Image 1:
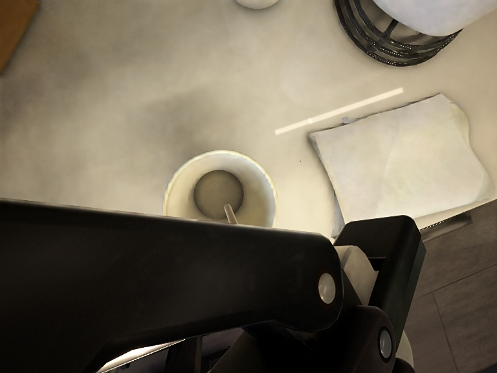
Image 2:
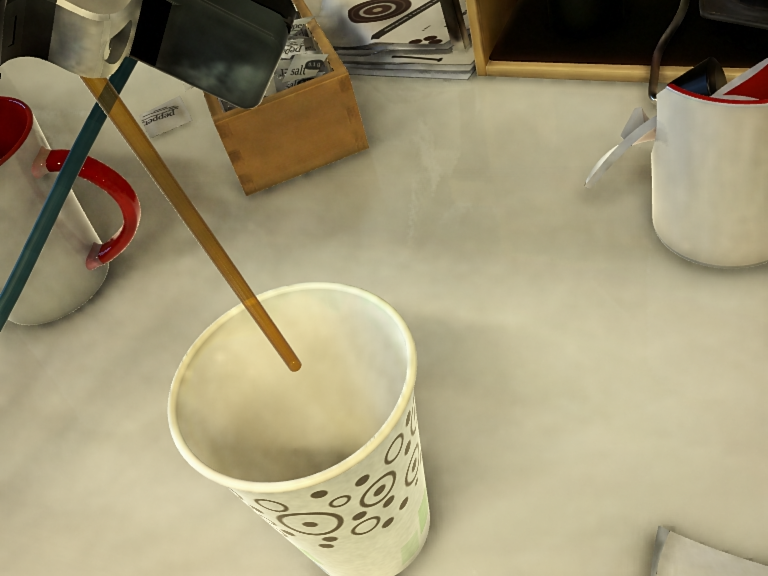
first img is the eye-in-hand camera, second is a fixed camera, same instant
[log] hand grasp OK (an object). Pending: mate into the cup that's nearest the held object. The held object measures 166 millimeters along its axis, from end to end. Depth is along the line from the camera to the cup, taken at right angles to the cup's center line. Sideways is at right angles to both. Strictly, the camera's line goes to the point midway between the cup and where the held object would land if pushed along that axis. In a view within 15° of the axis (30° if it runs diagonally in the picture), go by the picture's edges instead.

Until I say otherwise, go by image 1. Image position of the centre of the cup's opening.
(221, 207)
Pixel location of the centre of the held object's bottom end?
(227, 206)
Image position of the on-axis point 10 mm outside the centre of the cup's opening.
(221, 209)
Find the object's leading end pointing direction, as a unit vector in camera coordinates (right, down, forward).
[-0.16, -0.17, 0.97]
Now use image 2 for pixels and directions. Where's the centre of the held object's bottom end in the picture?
(295, 366)
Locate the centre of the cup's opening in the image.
(289, 374)
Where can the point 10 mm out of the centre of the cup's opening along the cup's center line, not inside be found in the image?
(281, 357)
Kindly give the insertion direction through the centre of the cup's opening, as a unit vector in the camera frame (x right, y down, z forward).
[0.21, 0.66, 0.72]
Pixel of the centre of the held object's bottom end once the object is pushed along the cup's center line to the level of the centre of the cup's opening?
(300, 376)
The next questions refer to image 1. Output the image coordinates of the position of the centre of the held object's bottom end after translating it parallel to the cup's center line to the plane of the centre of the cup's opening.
(226, 205)
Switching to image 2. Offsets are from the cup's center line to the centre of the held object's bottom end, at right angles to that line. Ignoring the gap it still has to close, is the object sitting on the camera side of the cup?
Yes
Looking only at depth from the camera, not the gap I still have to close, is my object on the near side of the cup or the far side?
It's on the near side.
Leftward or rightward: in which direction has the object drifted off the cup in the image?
Rightward
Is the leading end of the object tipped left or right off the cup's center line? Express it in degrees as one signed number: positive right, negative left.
5
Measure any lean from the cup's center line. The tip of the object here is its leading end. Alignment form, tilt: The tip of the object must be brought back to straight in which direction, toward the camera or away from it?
The tip must be brought back 5° toward the camera.
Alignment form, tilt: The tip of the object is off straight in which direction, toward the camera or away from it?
The tip is off straight by 5° away from the camera.
